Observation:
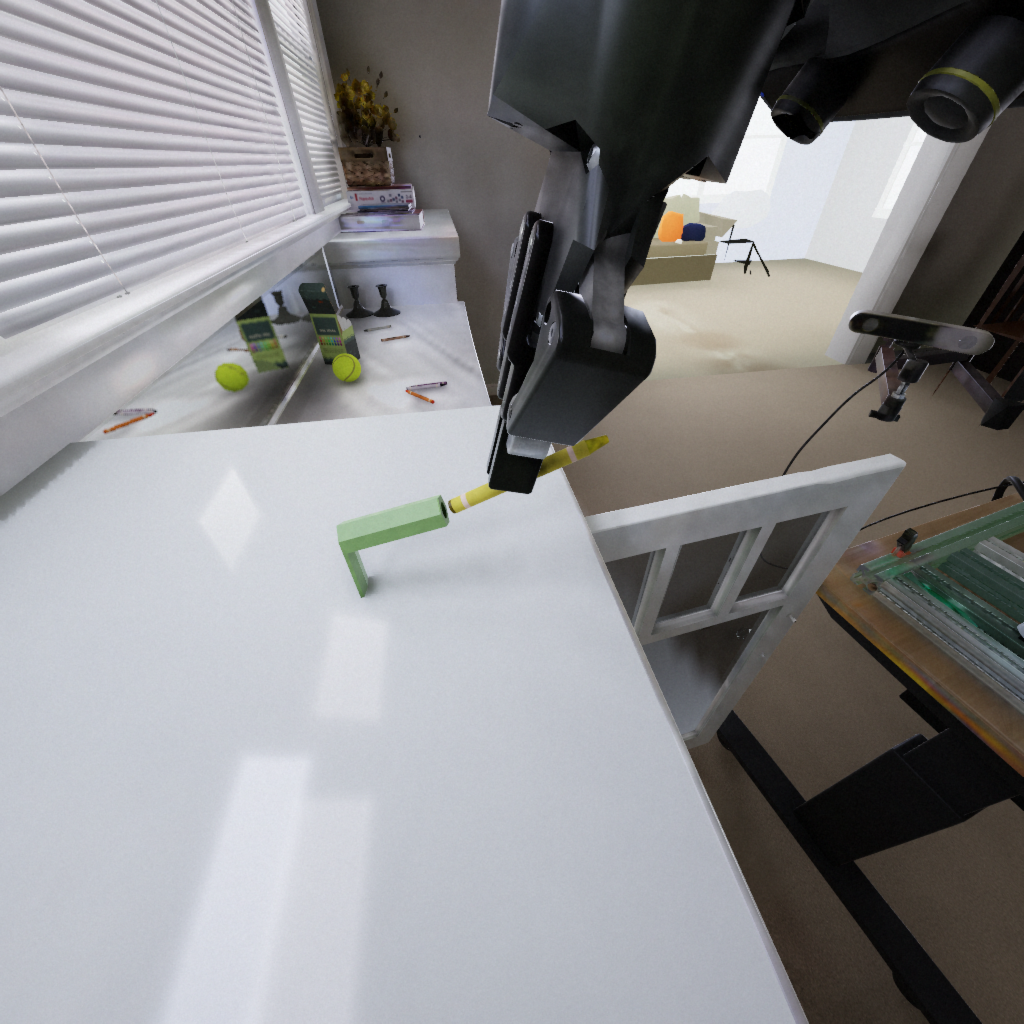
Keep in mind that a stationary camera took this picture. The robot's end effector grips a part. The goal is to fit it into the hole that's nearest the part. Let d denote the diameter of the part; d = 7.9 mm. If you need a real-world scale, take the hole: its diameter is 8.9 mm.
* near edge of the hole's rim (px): (442, 510)
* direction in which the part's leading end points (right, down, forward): [-0.90, 0.38, 0.23]
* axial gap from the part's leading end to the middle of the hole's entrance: 4 mm
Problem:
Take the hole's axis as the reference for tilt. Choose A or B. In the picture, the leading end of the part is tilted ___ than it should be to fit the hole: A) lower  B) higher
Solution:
A
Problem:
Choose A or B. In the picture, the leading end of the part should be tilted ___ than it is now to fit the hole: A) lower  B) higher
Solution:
B
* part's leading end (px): (451, 507)
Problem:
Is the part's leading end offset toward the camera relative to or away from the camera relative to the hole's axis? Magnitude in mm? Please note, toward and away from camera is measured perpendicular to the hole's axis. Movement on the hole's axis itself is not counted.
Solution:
Unclear from this view: somewhere between 6 mm toward and 4 mm away. A closer look or another angle would help.
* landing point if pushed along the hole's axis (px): (443, 509)
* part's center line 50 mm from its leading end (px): (539, 468)
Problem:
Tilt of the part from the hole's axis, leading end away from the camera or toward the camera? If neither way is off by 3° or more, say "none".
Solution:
away
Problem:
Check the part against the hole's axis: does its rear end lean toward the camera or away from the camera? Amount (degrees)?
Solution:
toward, 10°
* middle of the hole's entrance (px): (443, 510)
